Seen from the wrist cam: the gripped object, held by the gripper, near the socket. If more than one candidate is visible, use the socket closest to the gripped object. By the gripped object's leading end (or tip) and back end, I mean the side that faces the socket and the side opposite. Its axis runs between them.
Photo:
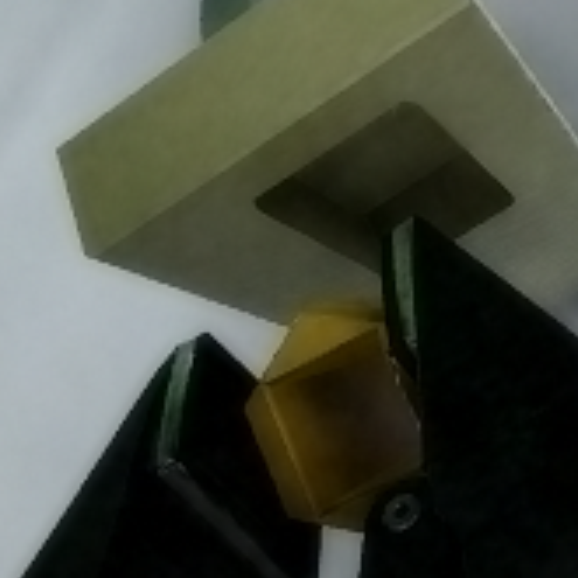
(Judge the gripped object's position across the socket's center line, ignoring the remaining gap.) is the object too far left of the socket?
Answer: yes
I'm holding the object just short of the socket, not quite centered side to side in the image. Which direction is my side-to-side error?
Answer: Leftward.
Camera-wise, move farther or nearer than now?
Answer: Farther
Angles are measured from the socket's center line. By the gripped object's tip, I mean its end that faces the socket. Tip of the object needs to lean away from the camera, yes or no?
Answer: Yes
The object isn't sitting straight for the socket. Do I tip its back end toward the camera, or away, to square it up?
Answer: Toward
